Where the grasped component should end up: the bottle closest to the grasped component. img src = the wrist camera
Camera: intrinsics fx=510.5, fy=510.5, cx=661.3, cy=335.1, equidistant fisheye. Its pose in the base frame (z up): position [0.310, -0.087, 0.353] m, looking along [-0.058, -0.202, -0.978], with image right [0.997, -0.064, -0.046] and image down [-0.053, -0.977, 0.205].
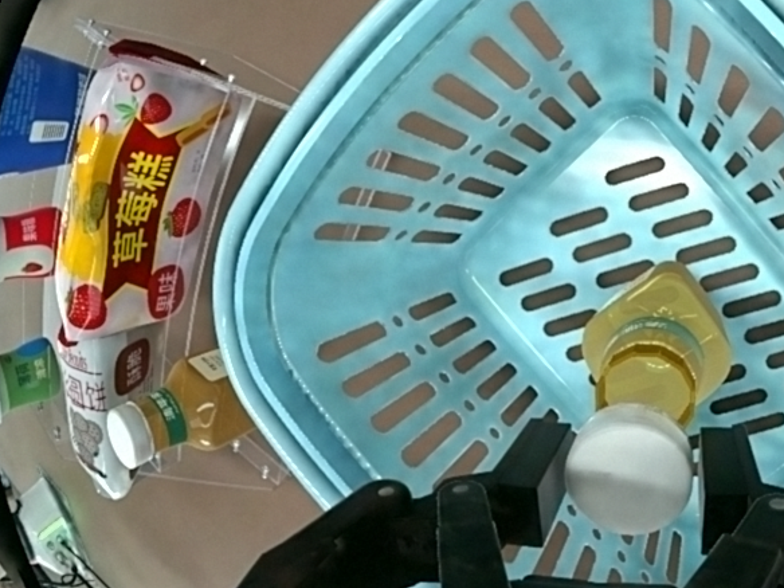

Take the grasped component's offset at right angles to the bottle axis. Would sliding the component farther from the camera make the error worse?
Yes
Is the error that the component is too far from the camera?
Yes
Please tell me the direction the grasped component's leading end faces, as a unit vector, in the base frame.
[0.00, 0.01, -1.00]
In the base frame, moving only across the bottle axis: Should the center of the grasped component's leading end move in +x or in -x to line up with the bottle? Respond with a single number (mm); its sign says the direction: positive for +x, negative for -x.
4.7
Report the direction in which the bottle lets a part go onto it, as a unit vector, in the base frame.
[0.00, 0.00, -1.00]
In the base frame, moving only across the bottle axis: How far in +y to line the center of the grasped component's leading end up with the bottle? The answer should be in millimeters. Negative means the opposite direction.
17.7
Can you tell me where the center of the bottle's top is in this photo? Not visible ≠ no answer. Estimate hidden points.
(644, 401)
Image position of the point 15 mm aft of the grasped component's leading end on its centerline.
(628, 480)
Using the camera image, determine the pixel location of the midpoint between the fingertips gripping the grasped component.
(636, 446)
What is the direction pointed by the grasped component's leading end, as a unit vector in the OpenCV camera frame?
[0.04, -0.21, 0.98]
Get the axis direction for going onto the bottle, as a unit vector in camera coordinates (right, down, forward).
[0.05, -0.20, 0.98]
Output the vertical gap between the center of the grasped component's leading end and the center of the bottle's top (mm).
5.0 mm
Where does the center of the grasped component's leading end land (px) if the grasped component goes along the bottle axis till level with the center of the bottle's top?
(634, 452)
